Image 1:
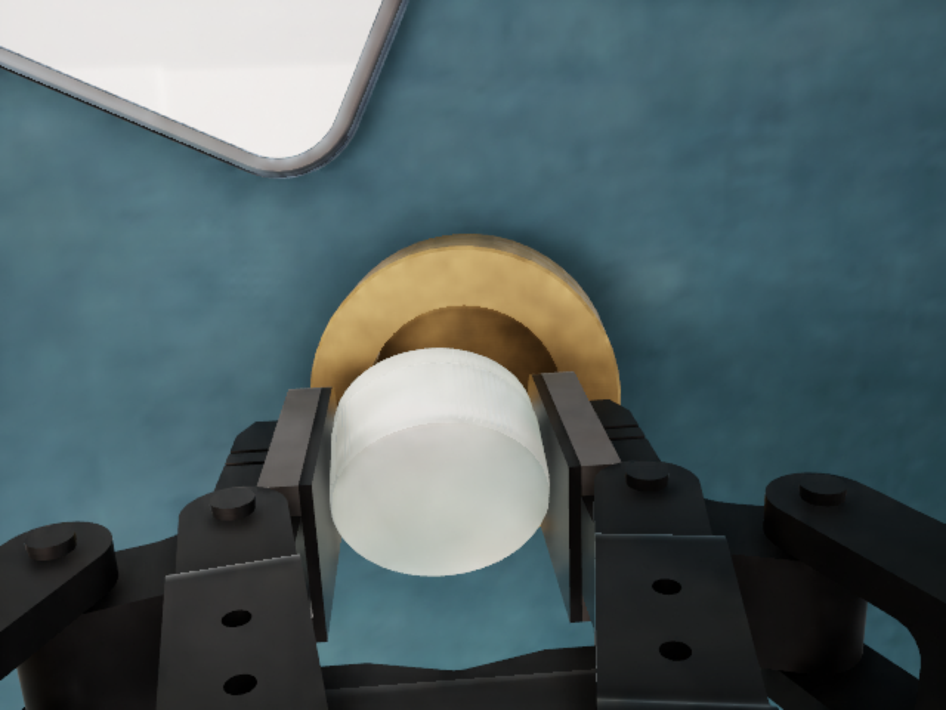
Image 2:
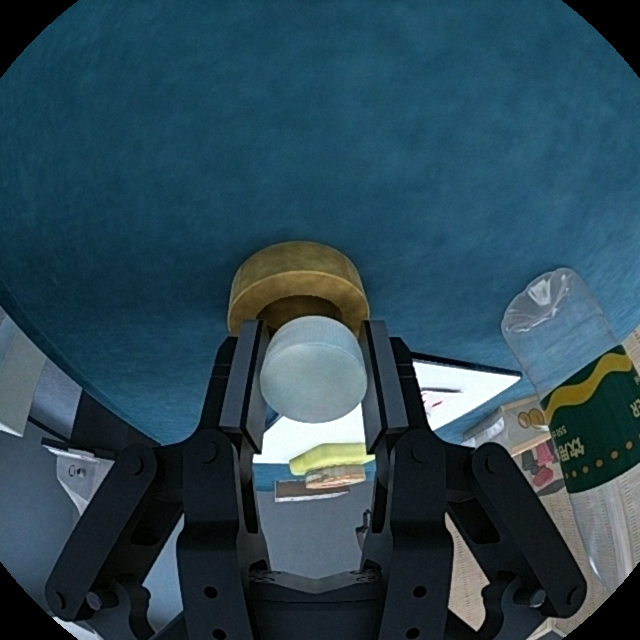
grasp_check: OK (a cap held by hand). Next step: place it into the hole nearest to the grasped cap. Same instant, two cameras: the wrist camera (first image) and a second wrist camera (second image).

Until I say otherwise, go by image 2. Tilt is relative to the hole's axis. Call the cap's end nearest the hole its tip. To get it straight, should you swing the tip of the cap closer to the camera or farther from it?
closer
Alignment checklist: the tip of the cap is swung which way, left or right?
right
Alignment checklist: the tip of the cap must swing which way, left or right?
left
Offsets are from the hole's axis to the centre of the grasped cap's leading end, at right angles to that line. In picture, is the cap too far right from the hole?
Yes
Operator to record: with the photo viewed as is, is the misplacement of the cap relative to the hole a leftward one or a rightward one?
Rightward
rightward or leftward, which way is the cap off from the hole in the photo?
rightward
